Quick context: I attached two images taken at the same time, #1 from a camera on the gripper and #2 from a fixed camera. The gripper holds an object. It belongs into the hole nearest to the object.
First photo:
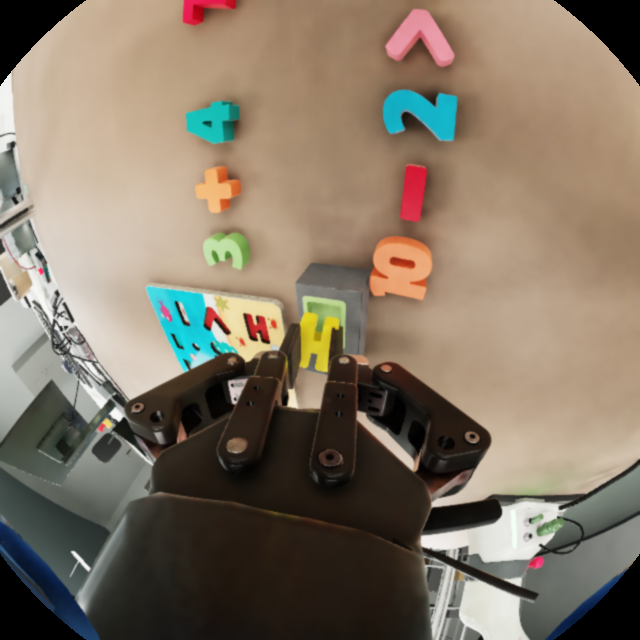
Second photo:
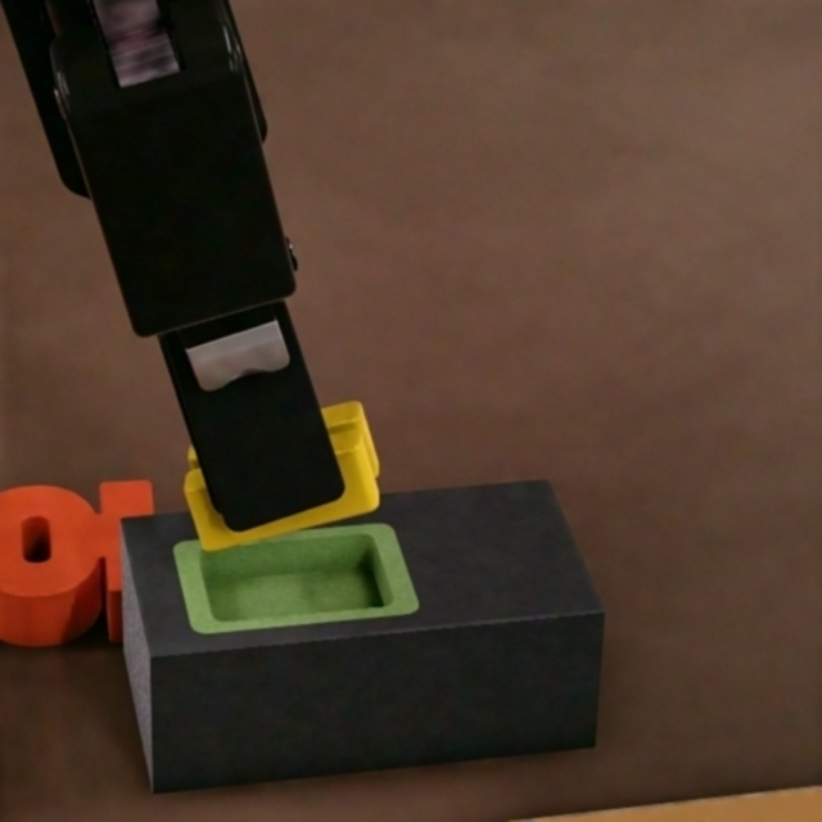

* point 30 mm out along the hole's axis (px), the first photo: (309, 354)
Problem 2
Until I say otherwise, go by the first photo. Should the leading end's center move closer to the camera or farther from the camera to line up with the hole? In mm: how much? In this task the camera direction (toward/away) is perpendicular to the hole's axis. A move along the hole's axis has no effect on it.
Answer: 0.5 mm farther
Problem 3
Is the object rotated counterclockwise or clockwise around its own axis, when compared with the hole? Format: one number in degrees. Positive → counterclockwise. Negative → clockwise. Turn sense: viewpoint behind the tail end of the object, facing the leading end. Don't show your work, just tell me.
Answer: -9.3
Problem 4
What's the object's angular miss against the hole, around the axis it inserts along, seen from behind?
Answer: 9.3 degrees clockwise
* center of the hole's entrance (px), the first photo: (324, 323)
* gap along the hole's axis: 15.2 mm
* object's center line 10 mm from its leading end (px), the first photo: (315, 345)
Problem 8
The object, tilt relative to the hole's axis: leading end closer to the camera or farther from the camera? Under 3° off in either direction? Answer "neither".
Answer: farther
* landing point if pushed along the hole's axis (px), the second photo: (292, 576)
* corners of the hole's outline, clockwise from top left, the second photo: (195, 549), (372, 532), (396, 605), (213, 623)
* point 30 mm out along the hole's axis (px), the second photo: (295, 437)
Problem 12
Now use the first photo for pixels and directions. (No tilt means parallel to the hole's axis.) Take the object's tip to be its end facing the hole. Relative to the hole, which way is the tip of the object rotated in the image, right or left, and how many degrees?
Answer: Left, 6.3 degrees
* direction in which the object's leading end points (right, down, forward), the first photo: [0.09, -0.40, 0.91]
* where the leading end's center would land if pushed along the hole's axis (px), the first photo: (324, 323)
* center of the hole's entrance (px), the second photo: (294, 577)
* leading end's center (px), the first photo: (317, 337)
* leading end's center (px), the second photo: (292, 506)
